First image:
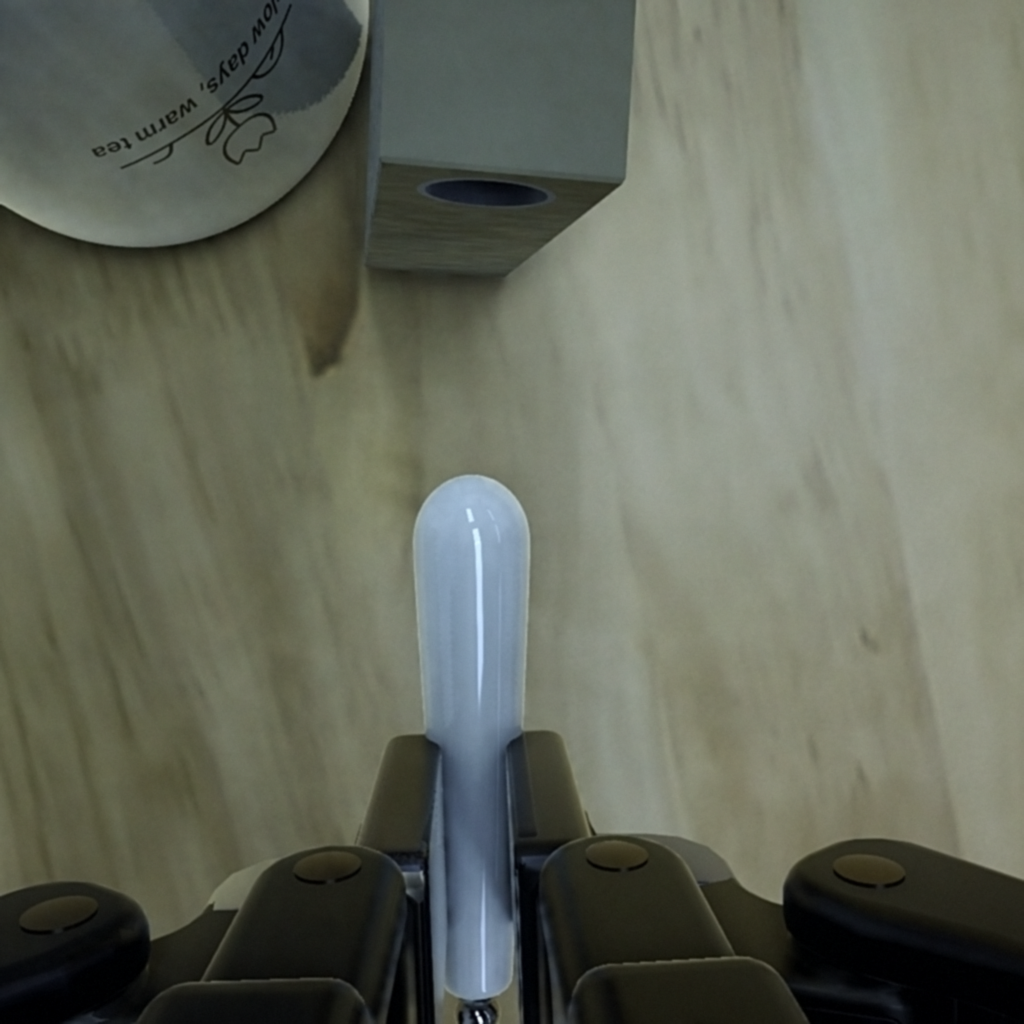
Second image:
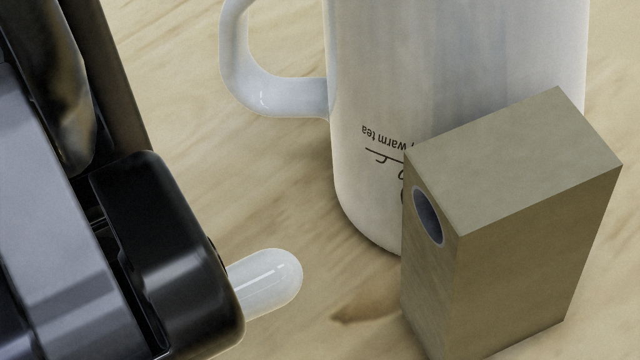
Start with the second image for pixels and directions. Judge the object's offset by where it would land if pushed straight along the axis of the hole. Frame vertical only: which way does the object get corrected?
Toward the bottom
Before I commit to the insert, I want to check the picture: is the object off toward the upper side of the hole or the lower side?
It's off toward the upper side in the picture.
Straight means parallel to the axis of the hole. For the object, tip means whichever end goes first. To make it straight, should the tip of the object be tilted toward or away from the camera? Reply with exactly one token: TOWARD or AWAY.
TOWARD
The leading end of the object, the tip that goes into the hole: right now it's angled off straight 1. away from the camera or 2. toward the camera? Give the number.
1
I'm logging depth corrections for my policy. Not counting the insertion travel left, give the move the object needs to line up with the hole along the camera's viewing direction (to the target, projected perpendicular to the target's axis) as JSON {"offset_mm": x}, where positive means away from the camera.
{"offset_mm": 1.8}
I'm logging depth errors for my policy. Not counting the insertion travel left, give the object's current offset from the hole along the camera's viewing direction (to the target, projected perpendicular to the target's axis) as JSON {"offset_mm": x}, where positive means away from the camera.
{"offset_mm": -1.8}
